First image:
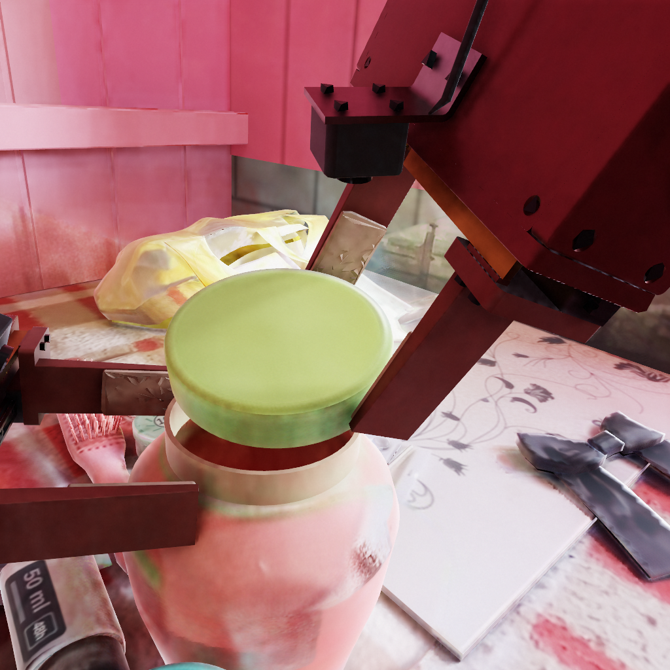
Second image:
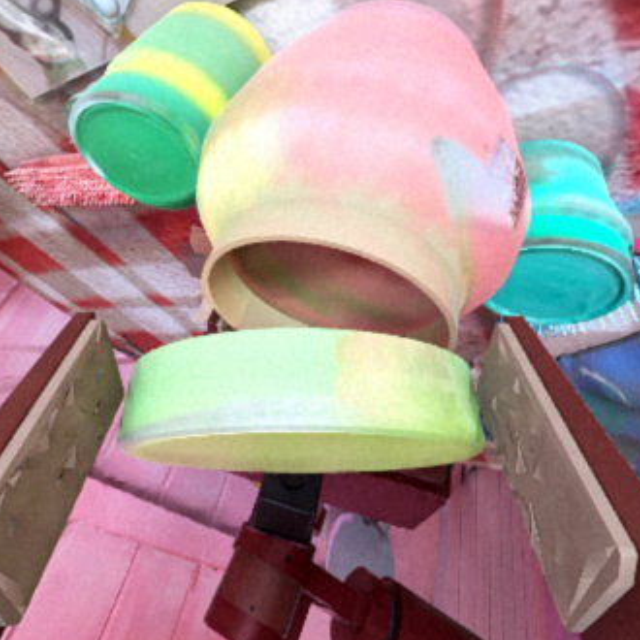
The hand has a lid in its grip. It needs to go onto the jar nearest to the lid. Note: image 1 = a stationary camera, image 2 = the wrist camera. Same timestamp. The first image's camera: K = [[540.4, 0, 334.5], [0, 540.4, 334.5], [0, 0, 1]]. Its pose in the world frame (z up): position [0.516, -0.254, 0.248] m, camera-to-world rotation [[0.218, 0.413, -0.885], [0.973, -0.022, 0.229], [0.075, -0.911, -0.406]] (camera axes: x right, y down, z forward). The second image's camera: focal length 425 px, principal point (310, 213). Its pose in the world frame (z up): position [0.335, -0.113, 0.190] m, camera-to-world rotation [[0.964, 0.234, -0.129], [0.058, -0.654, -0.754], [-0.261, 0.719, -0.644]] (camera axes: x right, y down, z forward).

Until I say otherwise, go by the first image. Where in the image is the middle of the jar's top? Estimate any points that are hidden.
(265, 411)

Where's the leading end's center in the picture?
(281, 361)

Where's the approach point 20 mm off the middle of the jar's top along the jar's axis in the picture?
(266, 367)

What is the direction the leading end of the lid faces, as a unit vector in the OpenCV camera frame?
[-0.04, 0.76, 0.65]

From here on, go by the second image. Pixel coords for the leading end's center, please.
(302, 386)

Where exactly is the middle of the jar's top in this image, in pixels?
(322, 319)

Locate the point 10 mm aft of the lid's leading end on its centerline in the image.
(301, 429)

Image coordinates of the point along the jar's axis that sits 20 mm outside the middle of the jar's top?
(304, 383)

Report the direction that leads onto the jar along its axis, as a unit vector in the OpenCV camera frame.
[0.26, -0.72, 0.64]

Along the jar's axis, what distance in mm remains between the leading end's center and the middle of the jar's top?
23 mm

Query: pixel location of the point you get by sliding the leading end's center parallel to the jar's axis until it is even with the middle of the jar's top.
(323, 310)

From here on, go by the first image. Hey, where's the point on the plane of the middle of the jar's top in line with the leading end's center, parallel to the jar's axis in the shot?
(279, 411)

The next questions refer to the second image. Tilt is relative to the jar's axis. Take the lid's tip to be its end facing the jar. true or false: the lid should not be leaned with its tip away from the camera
false

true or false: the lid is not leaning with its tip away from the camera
true

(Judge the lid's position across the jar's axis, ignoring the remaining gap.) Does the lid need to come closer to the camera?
No.

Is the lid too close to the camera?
Yes.

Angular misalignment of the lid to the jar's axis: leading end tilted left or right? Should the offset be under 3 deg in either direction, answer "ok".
Left

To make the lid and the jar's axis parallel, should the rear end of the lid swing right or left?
Left
